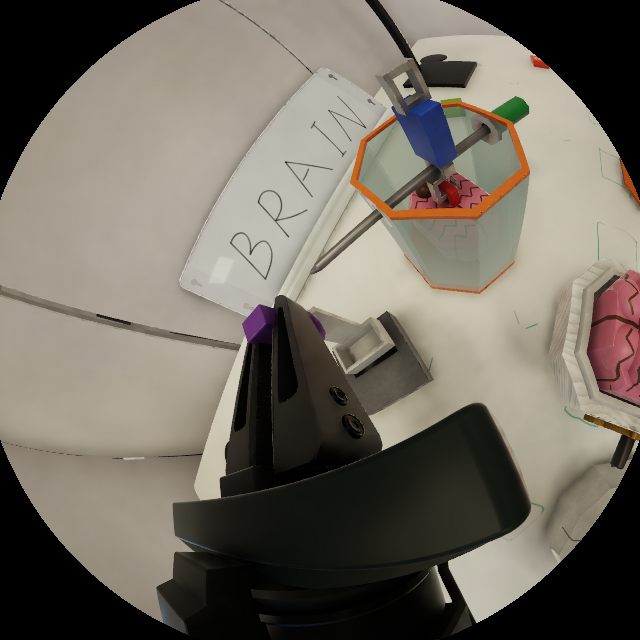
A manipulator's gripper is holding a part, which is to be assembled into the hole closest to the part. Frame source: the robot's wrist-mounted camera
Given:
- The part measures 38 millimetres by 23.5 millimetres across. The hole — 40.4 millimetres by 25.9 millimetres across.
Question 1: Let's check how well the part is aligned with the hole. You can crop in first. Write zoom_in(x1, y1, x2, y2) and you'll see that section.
zoom_in(200, 220, 420, 440)
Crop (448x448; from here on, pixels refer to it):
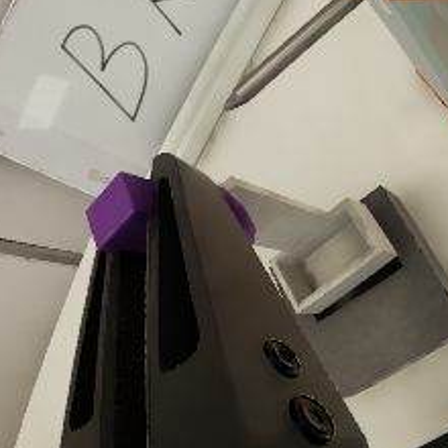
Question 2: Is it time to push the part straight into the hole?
No. Roll the part 2° clockwise, as seen from its tail end. Shift the part 2.6 mm down in the image and 1.7 mm away from the camera. Then push it straight in.
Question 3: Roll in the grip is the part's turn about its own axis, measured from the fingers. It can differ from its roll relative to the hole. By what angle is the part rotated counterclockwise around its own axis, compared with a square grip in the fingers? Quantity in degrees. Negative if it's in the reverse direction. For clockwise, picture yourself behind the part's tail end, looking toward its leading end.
1
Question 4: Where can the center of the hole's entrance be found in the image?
(343, 267)
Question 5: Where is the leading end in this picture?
(341, 260)
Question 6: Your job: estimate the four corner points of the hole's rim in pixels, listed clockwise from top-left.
(290, 267), (369, 210), (402, 267), (317, 323)
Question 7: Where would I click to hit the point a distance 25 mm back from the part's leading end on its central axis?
(309, 253)
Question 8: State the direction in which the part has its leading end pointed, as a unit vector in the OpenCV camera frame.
[0.60, 0.18, 0.78]
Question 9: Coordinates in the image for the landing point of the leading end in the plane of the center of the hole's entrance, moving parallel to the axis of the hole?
(349, 262)
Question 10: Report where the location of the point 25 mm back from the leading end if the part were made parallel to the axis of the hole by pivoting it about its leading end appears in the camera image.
(309, 251)
